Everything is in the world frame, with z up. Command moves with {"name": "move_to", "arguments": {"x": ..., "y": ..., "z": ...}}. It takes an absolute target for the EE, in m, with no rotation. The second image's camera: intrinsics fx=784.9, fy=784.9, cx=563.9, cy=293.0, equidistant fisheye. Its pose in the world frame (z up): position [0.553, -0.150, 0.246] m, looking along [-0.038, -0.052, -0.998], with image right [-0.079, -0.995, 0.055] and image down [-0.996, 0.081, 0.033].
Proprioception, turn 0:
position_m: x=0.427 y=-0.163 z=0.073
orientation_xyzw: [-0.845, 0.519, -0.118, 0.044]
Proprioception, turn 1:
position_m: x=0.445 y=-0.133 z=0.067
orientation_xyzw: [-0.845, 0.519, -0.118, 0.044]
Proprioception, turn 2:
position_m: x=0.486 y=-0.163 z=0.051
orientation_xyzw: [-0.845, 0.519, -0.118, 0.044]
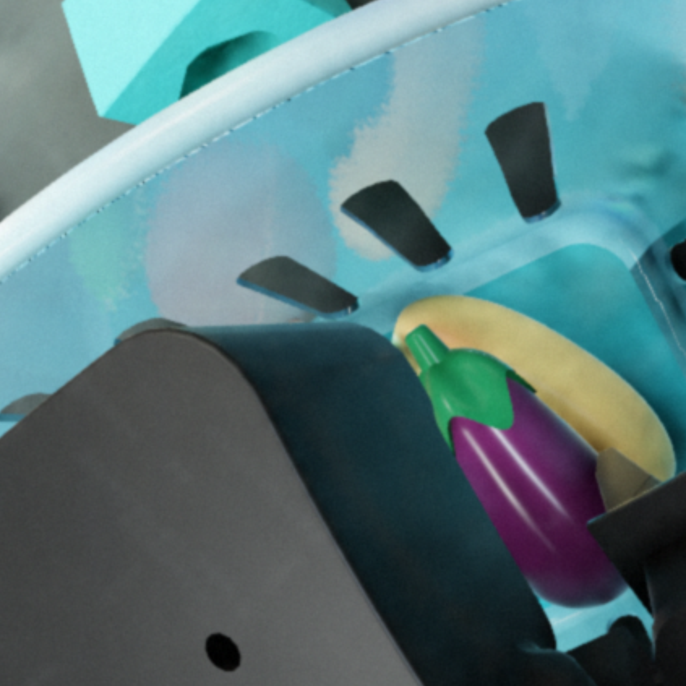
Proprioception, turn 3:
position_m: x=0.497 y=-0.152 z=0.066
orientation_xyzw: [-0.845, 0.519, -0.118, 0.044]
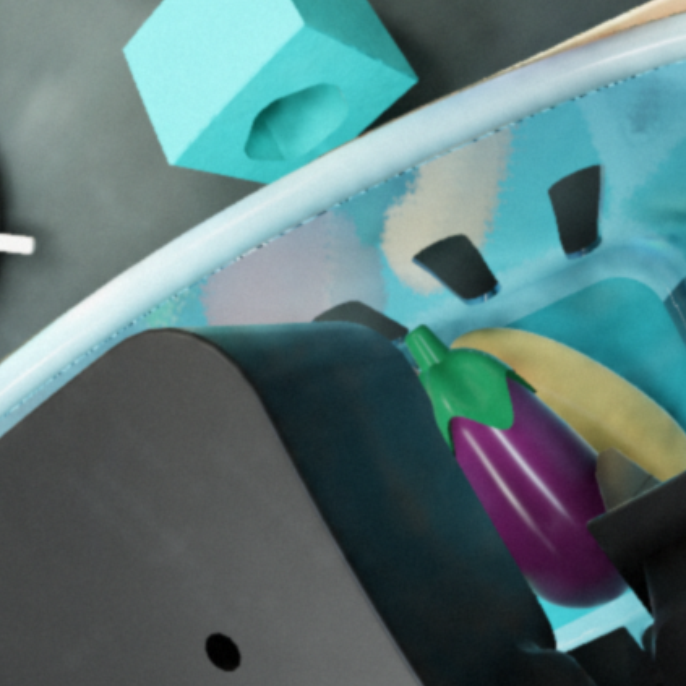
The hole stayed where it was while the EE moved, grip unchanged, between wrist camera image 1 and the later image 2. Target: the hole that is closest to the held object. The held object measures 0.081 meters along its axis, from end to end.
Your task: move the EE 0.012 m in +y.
{"name": "move_to", "arguments": {"x": 0.497, "y": -0.140, "z": 0.066}}
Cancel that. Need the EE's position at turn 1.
x=0.445 y=-0.133 z=0.067
